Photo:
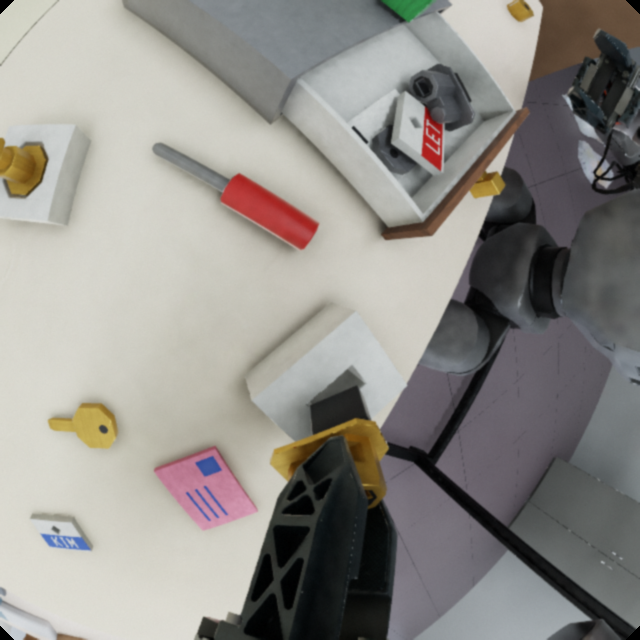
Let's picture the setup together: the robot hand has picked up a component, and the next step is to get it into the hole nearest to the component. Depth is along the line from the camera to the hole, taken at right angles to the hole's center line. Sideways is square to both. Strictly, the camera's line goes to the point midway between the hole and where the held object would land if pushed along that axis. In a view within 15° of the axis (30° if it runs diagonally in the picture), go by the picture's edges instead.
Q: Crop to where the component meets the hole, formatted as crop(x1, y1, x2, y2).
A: crop(270, 330, 400, 460)
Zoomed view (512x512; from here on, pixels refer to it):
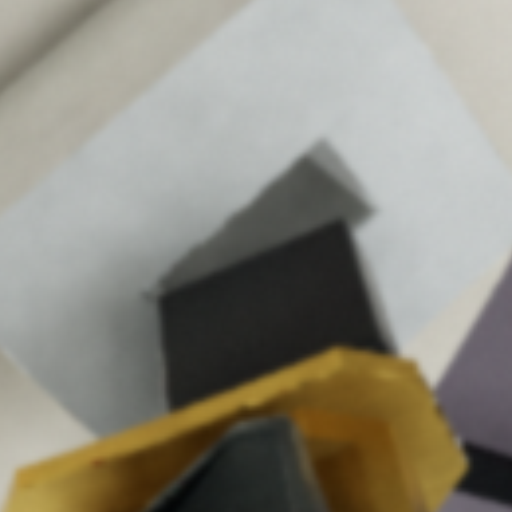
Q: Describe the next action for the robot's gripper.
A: Tilt the component's tail end 19 degrees right and 3 degrees towards the camera, pivoting on its leading end. Roll it 9 degrees counterclockwise, as seen from its tail end. Move the component 2.7 mm right. Then push it straight in.
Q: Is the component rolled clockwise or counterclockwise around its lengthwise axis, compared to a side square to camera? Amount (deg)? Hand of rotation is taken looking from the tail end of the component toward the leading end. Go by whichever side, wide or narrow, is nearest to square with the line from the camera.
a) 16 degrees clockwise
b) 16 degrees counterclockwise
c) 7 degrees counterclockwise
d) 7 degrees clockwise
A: b
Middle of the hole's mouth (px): (265, 251)
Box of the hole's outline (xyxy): [144, 137, 378, 359]
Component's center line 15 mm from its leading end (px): (279, 362)
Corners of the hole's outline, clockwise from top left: (144, 294), (323, 137), (378, 209), (208, 359)
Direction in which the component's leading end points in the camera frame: [-0.08, -0.42, 0.90]
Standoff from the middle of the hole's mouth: 5.1 mm
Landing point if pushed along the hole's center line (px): (248, 263)
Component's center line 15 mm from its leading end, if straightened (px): (311, 333)
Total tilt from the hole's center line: 20 degrees
